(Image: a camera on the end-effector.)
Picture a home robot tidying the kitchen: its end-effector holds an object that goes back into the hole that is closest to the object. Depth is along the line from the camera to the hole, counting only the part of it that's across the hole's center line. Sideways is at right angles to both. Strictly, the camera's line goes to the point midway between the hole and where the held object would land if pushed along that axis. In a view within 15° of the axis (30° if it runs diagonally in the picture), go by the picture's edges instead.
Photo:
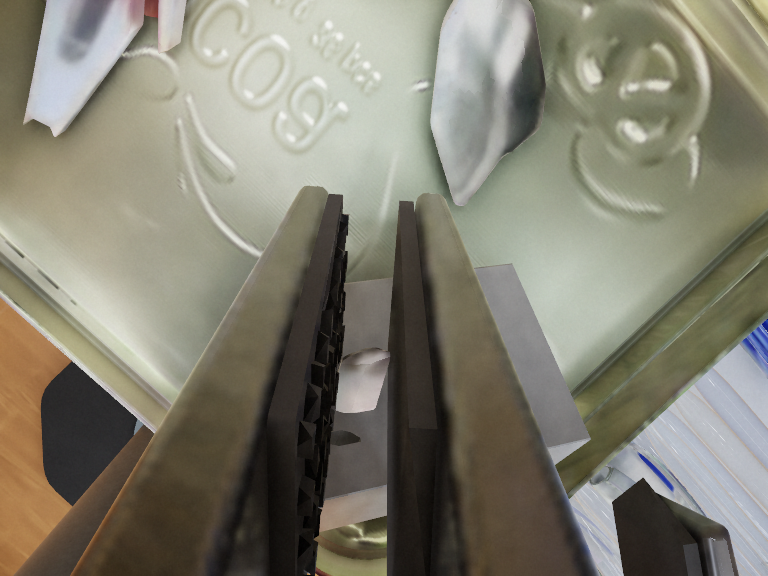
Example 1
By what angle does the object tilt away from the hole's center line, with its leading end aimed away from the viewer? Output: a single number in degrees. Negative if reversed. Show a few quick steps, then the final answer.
If it were straight, the object would be seen about 24° from end-on
It's seen about 29° from end-on
Its rear end leans 29 - 24 = 5° away from the viewer, so its leading end points toward the viewer
Final answer: -5
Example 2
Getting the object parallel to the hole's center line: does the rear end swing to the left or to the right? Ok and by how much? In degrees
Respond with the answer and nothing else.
right, 3 degrees
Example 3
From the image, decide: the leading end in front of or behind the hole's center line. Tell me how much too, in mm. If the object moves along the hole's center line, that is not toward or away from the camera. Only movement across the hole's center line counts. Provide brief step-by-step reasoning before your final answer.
Leading end at (351, 409), hole at (340, 438)
Gap along the axis ≈ 30.2 mm
Pushed straight in, it lands at (326, 467)
Its miss has a component of 32.8 px toward the viewer
Scale that way ≈ 4.89 px/mm
Offset = 32.8 / 4.89 = 6.7 mm
Final answer: in front, 6.7 mm
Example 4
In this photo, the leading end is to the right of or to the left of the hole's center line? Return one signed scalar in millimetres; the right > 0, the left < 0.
-0.1
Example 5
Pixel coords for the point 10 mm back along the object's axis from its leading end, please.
(361, 377)
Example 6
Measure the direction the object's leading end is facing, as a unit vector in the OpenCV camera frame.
[-0.18, 0.62, 0.76]
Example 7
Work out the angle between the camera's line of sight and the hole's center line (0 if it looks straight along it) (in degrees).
21 degrees
